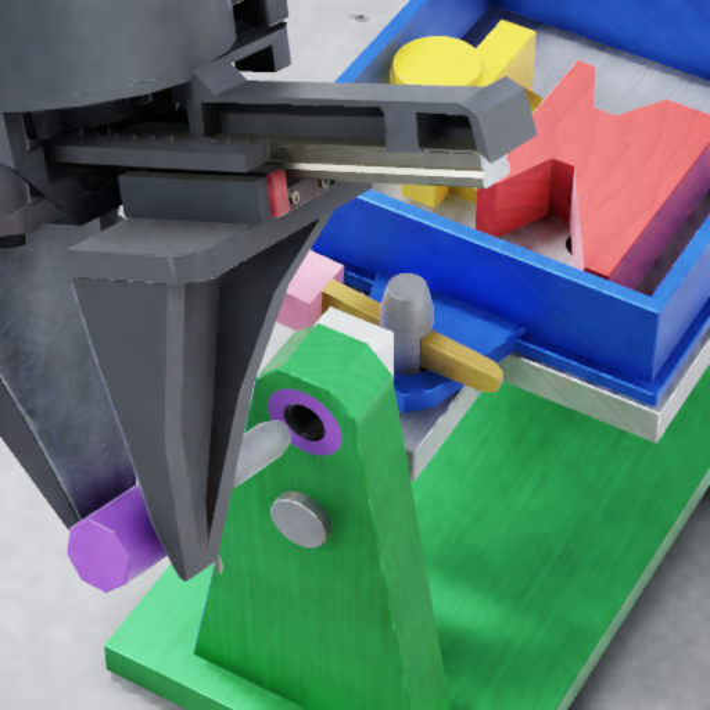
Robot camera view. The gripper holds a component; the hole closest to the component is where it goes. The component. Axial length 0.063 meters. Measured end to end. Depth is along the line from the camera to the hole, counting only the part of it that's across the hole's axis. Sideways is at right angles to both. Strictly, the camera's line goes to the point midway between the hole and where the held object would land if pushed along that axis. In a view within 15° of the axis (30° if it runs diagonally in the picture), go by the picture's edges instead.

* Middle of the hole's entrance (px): (304, 422)
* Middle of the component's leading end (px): (279, 433)
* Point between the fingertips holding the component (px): (152, 572)
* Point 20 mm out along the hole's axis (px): (256, 485)
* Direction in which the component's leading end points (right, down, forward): [0.51, -0.34, 0.79]
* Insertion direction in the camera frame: [0.49, -0.63, 0.61]
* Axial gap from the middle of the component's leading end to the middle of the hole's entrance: 8 mm
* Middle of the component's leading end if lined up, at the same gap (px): (285, 446)
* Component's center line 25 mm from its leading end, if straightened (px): (216, 514)
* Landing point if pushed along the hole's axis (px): (299, 408)

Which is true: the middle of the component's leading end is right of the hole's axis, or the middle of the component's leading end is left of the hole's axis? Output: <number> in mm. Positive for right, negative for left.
-3

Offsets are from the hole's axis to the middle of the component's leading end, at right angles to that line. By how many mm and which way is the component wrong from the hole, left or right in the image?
3 mm left

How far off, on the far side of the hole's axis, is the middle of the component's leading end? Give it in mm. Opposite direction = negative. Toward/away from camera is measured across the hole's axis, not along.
-3

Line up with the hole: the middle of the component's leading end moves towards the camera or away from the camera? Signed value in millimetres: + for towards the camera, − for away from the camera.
-3

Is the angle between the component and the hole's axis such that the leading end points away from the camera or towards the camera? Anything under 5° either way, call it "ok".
Away

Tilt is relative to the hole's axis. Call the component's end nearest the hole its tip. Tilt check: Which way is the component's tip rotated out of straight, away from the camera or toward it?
The tip is rotated 16° away from the camera.

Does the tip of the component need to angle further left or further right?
Further left

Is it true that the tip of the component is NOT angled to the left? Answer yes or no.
yes
